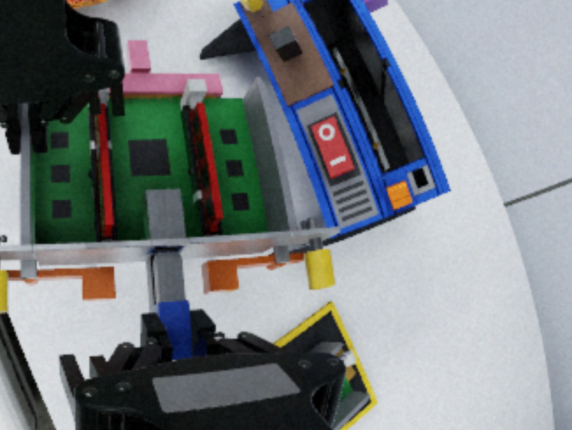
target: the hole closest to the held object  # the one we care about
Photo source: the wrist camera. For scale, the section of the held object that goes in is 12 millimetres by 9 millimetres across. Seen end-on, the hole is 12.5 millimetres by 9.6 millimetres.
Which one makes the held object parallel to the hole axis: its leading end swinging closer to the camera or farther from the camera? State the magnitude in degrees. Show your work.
If it were straight, the held object would be seen about 79° from end-on
It's seen about 77° from end-on
Its tail end leans 79 - 77 = 2° closer to the camera, so its leading end points farther from the camera
Final answer: 2 degrees closer
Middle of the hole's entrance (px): [166, 249]
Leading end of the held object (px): [166, 253]
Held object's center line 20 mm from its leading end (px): [170, 296]
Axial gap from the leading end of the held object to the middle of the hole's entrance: 2.7 mm
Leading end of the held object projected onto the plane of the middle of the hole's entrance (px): [166, 247]
